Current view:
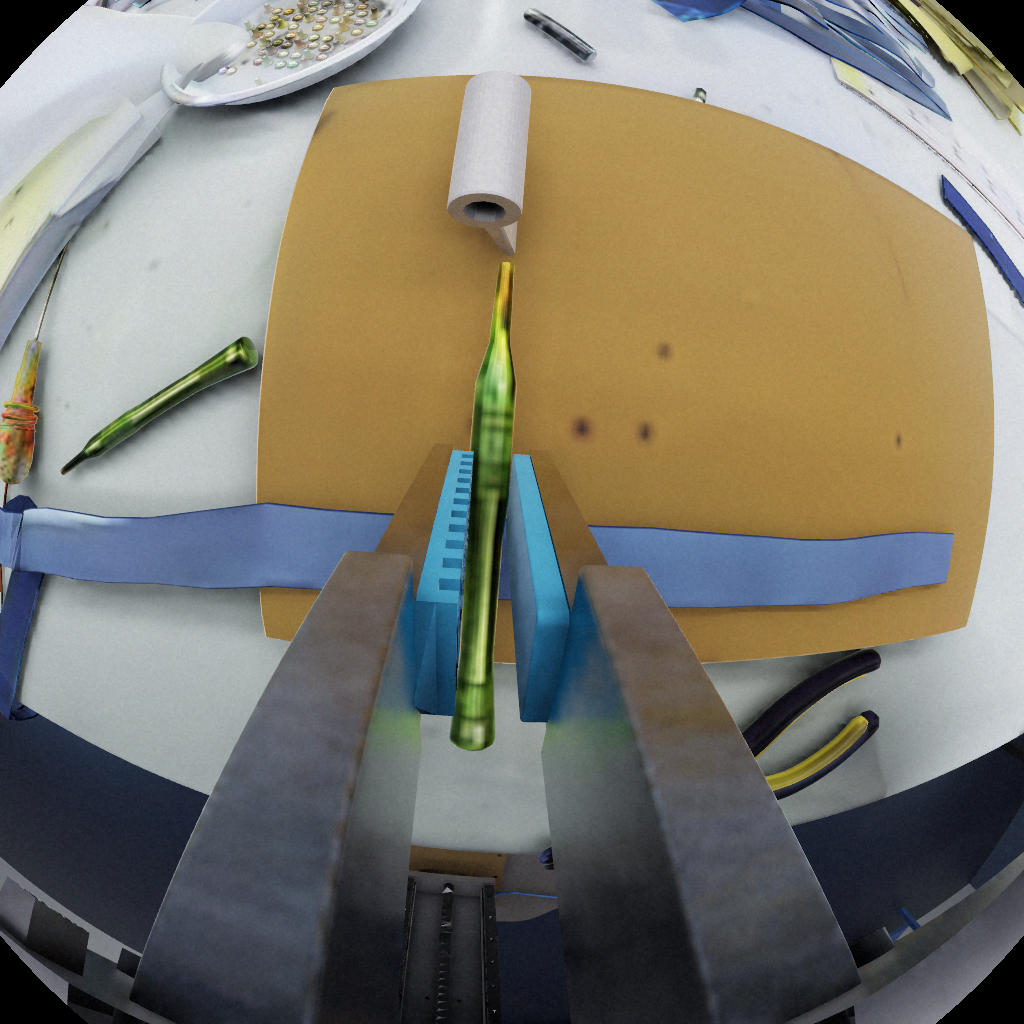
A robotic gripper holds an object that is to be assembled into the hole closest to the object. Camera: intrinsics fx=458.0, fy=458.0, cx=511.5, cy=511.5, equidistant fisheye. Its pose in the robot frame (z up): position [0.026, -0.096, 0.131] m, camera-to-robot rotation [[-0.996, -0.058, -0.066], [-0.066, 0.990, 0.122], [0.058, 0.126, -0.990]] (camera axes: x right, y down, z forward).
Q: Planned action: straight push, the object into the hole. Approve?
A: No. Move the object 5.5 mm left. Then push it straight in.
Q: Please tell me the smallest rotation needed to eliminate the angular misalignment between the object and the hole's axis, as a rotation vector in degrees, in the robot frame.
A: [-1, 0, 1]
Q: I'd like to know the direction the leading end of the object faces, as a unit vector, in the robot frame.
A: [-0.01, -1.00, -0.02]
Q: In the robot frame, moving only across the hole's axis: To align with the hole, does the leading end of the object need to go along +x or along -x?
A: +x
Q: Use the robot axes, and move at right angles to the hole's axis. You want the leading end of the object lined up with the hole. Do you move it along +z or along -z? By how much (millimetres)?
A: -z, 0.4 mm
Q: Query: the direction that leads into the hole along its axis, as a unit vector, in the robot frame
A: [0.00, -1.00, 0.00]
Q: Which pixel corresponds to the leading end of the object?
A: (506, 265)
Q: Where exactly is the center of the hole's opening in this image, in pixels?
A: (484, 211)
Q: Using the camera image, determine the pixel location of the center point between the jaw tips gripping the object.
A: (488, 490)
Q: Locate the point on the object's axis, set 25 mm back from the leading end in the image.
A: (496, 383)
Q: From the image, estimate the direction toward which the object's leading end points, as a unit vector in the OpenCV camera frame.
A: [0.08, -0.99, -0.11]
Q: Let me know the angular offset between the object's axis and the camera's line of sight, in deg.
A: 65°
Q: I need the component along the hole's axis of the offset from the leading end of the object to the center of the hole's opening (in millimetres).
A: 12.8 mm
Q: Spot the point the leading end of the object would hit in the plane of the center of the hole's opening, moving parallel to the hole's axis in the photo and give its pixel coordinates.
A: (511, 212)
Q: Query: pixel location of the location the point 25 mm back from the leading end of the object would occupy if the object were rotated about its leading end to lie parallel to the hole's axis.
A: (497, 383)
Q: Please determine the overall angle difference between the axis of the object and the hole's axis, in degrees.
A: 1°
